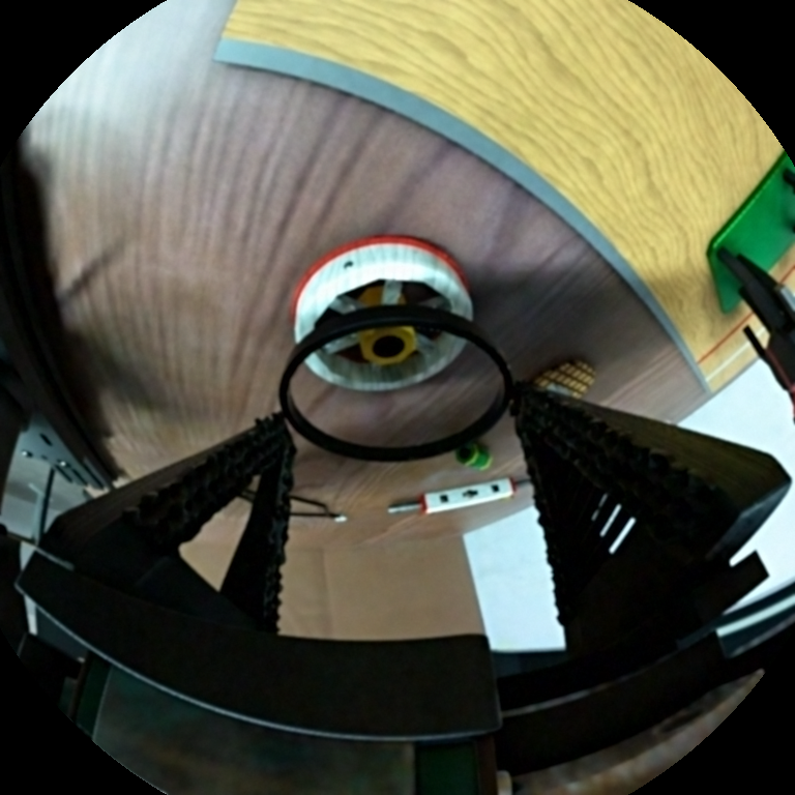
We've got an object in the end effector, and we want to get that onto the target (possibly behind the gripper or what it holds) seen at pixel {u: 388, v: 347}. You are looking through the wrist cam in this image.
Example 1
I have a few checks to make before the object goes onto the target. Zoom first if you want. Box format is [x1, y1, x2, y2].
[220, 120, 620, 520]
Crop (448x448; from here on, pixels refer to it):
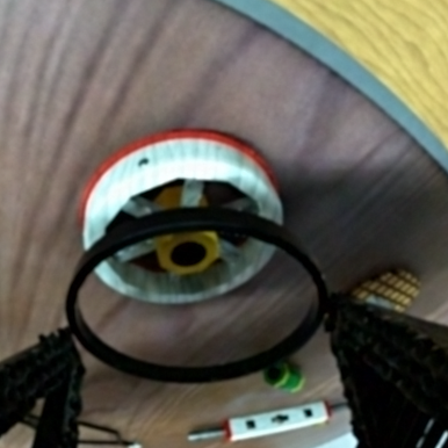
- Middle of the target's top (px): (187, 254)
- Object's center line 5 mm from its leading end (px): (197, 324)
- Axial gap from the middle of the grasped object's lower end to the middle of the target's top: 20.9 mm
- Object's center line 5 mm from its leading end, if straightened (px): (199, 324)
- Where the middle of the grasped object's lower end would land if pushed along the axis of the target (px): (186, 255)

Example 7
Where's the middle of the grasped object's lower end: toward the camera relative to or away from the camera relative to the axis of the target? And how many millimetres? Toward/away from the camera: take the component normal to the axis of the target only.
0.3 mm away

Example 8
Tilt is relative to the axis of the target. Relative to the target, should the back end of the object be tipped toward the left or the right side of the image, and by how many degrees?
Toward the right side, 6 degrees

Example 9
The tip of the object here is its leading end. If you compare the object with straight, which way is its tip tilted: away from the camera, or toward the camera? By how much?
Away from the camera, 4 degrees

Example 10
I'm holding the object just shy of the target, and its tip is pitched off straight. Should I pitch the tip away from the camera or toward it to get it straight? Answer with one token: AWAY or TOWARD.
TOWARD
